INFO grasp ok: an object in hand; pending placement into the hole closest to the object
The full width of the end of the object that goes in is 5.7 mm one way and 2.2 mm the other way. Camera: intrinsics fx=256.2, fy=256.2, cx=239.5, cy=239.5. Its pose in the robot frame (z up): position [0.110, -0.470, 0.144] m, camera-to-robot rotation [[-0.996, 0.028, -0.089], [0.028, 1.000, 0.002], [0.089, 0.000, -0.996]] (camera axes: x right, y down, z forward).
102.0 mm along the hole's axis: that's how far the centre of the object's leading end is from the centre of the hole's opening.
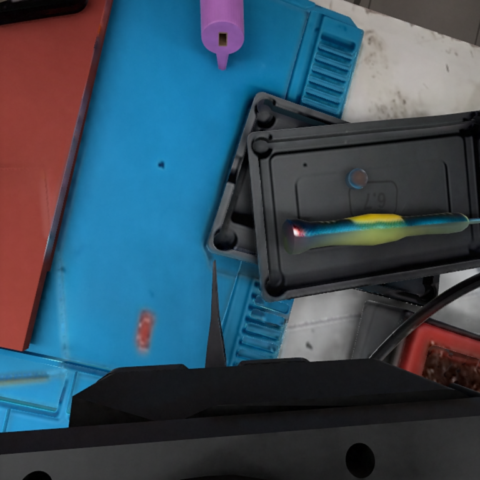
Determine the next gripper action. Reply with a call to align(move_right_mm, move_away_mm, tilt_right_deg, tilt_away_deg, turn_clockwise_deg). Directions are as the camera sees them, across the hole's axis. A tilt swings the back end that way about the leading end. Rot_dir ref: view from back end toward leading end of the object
align(6.8, 2.0, 0, -4, 6)
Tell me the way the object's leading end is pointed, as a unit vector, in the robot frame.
[0.00, -1.00, 0.07]
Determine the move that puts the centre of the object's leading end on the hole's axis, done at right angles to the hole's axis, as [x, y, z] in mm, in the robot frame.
[-6.8, 0.0, -1.8]
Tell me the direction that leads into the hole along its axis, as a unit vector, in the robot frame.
[0.00, -1.00, 0.00]
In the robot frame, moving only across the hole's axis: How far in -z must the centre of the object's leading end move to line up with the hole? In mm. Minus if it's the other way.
1.8
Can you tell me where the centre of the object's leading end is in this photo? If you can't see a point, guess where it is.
(214, 260)
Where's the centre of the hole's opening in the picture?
(222, 39)
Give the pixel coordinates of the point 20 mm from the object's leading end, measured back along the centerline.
(215, 303)
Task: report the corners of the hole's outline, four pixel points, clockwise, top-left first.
(219, 33), (226, 33), (226, 45), (219, 44)
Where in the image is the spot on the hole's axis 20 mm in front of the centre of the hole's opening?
(224, 82)
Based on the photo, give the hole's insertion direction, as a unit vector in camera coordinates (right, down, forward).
[-0.03, -1.00, 0.00]
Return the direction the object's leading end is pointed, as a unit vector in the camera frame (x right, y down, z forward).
[-0.02, -1.00, -0.07]
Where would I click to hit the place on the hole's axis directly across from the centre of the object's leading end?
(229, 259)
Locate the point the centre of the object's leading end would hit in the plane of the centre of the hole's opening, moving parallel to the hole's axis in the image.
(207, 35)
